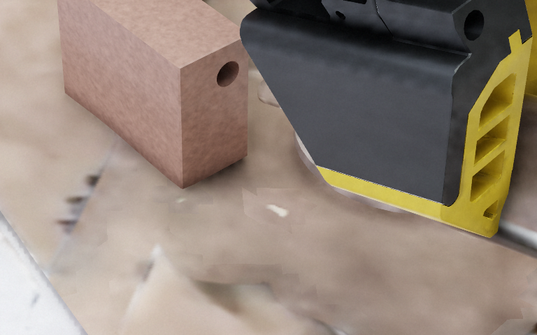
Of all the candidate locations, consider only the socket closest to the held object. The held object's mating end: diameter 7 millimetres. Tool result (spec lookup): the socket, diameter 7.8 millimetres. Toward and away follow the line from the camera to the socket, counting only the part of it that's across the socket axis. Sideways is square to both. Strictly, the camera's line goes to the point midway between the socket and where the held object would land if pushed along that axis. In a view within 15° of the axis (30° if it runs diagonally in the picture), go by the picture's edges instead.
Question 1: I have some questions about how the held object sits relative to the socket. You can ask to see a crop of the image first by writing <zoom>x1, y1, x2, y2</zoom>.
<zoom>210, 40, 310, 140</zoom>
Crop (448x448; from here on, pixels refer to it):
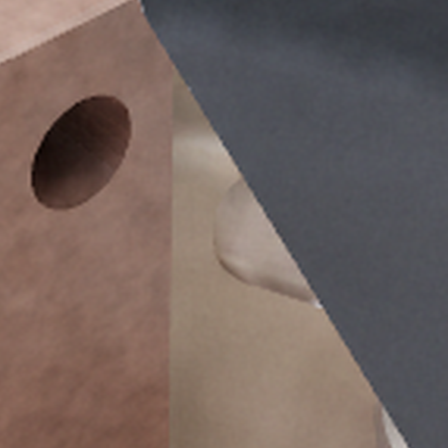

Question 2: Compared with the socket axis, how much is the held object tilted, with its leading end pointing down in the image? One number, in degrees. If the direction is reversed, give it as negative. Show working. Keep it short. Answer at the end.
Leading end at (251, 224)
10 mm back along its center line: (372, 262)
If it were straight, that would be at (362, 305)
The difference has a component of 40.0 px up in the image
At about 17.03 px/mm, that's 40.0 / 17.03 = 2.3 mm
Its rear end leans asin(2.3 / 10) = 13° that way, so its leading end points down in the image
=> +13

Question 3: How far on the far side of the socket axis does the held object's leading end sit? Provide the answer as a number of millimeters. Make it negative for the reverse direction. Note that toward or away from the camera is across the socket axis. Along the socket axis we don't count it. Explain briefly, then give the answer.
Leading end at (251, 224), socket at (81, 152)
Gap along the axis ≈ 7.1 mm
Pushed straight in, it lands at (174, 167)
Its miss has a component of 83.6 px away from the camera
Scale that way ≈ 10.13 px/mm
Offset = 83.6 / 10.13 = 8.3 mm
=> +8.3

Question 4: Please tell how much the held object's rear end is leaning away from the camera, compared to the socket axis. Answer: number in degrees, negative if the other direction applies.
-8
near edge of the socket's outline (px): (48, 128)
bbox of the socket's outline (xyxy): [31, 95, 131, 210]
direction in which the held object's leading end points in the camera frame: [-0.70, -0.26, 0.66]
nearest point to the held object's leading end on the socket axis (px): (159, 210)
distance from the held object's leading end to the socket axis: 8.6 mm
